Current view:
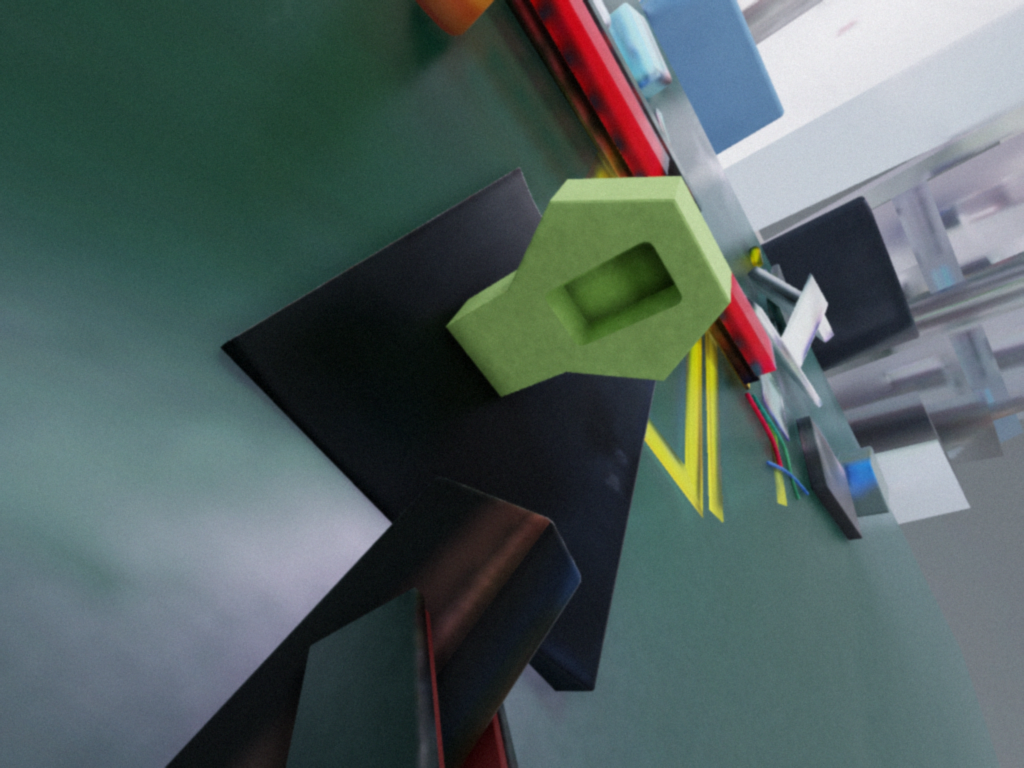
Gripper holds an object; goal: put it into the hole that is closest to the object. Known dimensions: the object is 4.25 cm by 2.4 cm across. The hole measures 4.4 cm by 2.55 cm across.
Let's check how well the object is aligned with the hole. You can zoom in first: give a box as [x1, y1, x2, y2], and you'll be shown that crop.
[230, 150, 810, 730]
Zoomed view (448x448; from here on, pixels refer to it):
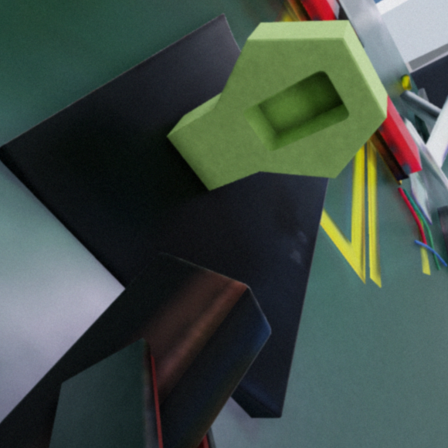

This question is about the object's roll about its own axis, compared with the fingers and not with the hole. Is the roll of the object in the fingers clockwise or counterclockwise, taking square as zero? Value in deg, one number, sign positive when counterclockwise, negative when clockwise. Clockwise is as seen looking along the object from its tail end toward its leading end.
-6

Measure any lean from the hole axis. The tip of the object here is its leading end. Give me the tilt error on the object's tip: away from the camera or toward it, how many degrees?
Toward the camera, 15°

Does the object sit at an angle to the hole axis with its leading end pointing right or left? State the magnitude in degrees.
15° right

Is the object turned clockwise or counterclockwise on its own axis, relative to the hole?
clockwise

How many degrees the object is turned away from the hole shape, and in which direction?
16° clockwise

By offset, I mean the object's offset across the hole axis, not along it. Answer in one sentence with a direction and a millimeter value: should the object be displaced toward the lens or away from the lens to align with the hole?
It should be displaced 21.2 mm toward the lens.

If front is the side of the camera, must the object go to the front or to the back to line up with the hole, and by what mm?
To the front, 21.2 mm.

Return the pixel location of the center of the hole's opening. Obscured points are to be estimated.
[293, 114]

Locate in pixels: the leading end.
[214, 286]

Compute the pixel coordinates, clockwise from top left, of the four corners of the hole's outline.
[241, 111], [323, 68], [351, 116], [269, 152]

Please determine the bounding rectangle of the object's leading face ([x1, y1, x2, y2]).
[160, 248, 275, 330]

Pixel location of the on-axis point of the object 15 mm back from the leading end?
[185, 323]

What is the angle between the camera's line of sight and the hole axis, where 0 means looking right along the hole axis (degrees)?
29

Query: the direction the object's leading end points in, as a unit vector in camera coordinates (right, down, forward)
[0.60, -0.63, 0.50]

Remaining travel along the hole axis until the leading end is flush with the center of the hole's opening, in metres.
0.0892 m

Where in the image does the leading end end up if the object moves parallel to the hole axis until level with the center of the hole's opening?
[273, 147]
